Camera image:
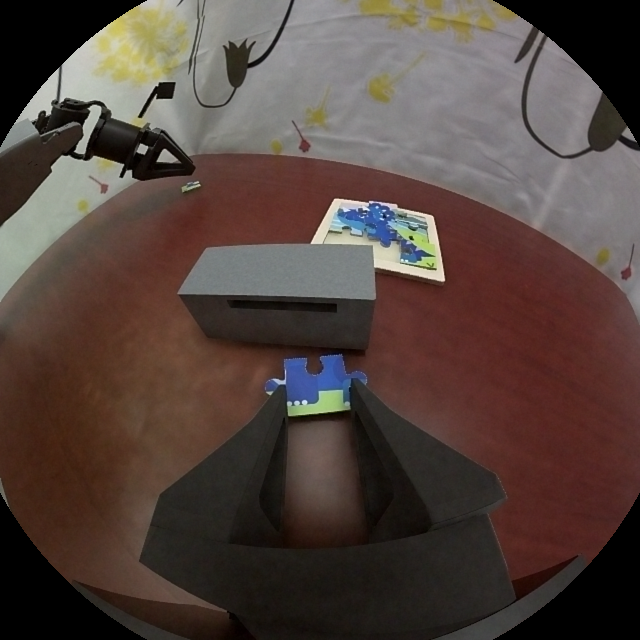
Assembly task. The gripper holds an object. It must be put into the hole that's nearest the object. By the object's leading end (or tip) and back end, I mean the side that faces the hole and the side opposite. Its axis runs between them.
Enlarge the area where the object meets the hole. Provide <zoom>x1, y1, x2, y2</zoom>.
<zoom>140, 250, 430, 540</zoom>
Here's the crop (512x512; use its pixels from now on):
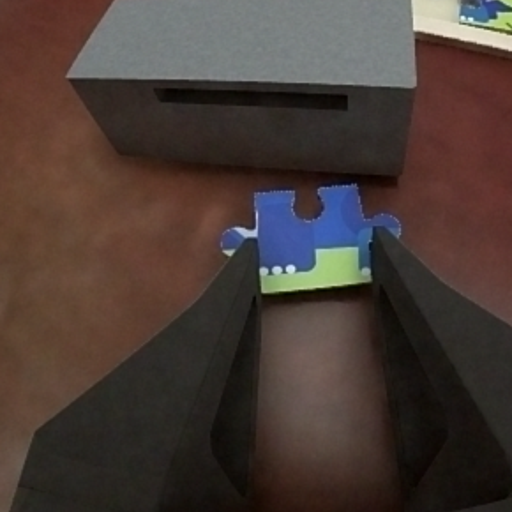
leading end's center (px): [305, 191]
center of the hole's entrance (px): [245, 98]
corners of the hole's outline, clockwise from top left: [152, 87], [347, 94], [348, 110], [159, 102]
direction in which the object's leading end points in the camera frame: [-0.13, -0.79, 0.60]
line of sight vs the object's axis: 62°
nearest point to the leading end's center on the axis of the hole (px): [236, 133]
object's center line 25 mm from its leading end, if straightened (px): [293, 273]
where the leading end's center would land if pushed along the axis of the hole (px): [310, 158]
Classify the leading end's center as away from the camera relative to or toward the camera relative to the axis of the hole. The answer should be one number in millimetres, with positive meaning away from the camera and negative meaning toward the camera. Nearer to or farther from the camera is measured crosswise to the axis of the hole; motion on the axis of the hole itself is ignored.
21.7
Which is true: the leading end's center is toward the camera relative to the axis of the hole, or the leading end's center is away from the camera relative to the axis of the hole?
away
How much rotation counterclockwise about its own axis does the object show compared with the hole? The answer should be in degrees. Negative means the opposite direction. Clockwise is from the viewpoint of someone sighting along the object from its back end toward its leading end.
-7
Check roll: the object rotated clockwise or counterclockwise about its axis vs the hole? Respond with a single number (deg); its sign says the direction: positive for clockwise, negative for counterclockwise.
7
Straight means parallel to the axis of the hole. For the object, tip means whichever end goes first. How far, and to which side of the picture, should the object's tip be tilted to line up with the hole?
14° to the right
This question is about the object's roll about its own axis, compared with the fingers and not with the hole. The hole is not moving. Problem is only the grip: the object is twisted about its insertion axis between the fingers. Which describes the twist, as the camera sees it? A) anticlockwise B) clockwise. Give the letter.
B
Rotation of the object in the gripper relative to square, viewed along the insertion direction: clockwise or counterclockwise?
Clockwise
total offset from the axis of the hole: 30.3 mm
